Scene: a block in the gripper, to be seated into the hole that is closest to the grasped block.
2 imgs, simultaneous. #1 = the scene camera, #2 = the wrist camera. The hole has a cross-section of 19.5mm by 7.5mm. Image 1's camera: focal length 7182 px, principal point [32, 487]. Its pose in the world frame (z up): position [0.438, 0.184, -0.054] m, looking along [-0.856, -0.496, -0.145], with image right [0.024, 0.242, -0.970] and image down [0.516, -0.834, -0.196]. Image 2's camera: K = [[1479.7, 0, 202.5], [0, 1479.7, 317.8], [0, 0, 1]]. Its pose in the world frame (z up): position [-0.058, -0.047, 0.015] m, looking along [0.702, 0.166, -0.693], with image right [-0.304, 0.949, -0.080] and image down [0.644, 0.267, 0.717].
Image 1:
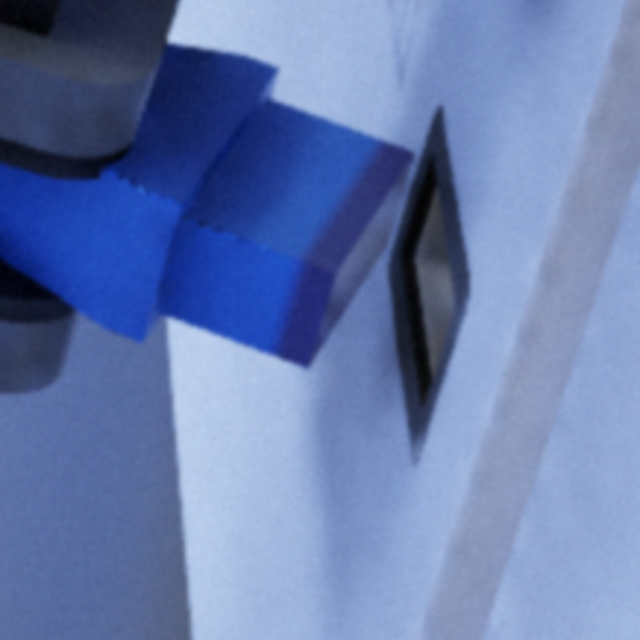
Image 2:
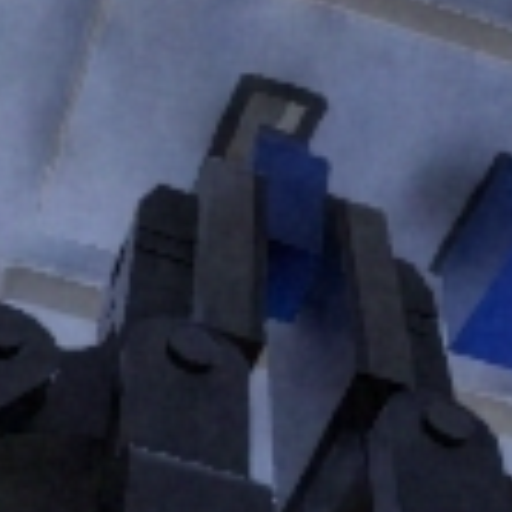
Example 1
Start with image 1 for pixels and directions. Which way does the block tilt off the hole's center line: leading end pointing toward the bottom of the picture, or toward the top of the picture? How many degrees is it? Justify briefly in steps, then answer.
Leading end at [363, 259]
10 mm back along its center line: [206, 201]
If it were straight, that would be at [200, 225]
The difference has a component of 24.8 px toward the top of the picture
At about 16.85 px/mm, that's 24.8 / 16.85 = 1.5 mm
Its tail end leans asin(1.5 / 10) = 9° that way, so its leading end points toward the bottom of the picture
Final answer: 9° down

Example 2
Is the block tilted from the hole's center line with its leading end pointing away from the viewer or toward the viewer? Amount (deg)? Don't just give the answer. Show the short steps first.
If it were straight, the block would be seen about 79° from end-on
It's seen about 97° from end-on
Its tail end leans 97 - 79 = 18° away from the viewer, so its leading end points toward the viewer
Final answer: 18° toward

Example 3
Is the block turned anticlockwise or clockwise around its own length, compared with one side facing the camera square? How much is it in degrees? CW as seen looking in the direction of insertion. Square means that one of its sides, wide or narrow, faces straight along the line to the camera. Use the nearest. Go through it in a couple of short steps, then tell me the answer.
Across its leading end, its midline runs from [348, 306] to [377, 211]
Square to the camera, that would run from [343, 311] to [382, 207]
So it's rolled about 28° clockwise
Final answer: 28° clockwise

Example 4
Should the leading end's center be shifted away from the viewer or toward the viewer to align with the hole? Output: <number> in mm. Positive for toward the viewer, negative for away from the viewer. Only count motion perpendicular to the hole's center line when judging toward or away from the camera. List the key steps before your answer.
Image 1: leading end at [363, 259], hole at [427, 279]
Image 2: leading end at [260, 192], hole at [255, 153]
Let g be the gap along the axis, d the offset away from image 1's camera, and s the offset downward in image 1
s ≈ -0.4 mm
In image 1 it looks 4.0 mm out along the axis: 0.98 g + 0.19 d = 4.0
In image 2 it looks 5.1 mm out along the axis: 0.64 g - 0.75 d + 0.17 s = 5.1
Solving: g = 4.6 mm, d = -2.9 mm
Final answer: -2.9

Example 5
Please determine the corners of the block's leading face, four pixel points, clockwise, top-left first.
[416, 151], [388, 244], [307, 370], [336, 274]

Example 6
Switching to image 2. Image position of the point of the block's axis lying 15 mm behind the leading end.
[266, 239]

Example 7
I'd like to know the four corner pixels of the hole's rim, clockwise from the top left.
[253, 89], [308, 106], [258, 211], [206, 196]

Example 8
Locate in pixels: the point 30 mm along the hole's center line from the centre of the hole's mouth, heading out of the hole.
[241, 314]

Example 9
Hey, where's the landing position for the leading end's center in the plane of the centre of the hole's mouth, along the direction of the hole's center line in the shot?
[262, 170]

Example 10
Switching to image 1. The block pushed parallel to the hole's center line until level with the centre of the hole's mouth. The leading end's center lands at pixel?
[437, 274]
